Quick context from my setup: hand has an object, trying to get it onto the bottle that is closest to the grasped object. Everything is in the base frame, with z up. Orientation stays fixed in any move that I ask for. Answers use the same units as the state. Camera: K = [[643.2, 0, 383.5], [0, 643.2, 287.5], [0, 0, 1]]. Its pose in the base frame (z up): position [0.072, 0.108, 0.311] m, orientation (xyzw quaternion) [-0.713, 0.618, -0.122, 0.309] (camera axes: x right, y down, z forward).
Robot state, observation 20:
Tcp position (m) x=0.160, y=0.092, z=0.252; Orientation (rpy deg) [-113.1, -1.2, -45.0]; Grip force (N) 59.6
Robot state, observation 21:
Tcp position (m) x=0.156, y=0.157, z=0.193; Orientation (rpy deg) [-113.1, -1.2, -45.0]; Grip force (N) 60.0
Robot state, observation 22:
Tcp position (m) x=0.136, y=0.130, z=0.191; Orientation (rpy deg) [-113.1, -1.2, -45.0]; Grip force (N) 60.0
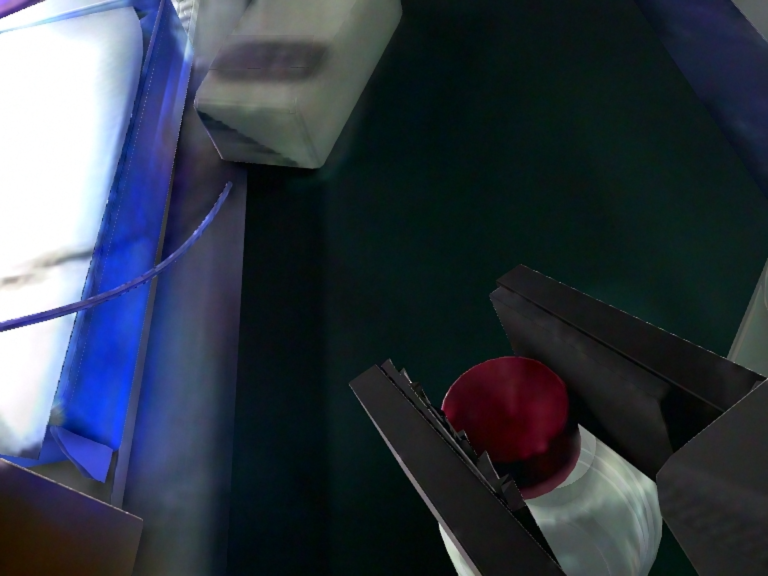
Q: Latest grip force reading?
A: 60.0 N
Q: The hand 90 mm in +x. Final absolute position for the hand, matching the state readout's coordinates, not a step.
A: x=0.226, y=0.130, z=0.191
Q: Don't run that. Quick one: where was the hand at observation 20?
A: x=0.160, y=0.092, z=0.252
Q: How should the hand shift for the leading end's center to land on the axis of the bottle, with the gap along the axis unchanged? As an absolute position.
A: x=0.142, y=0.125, z=0.191
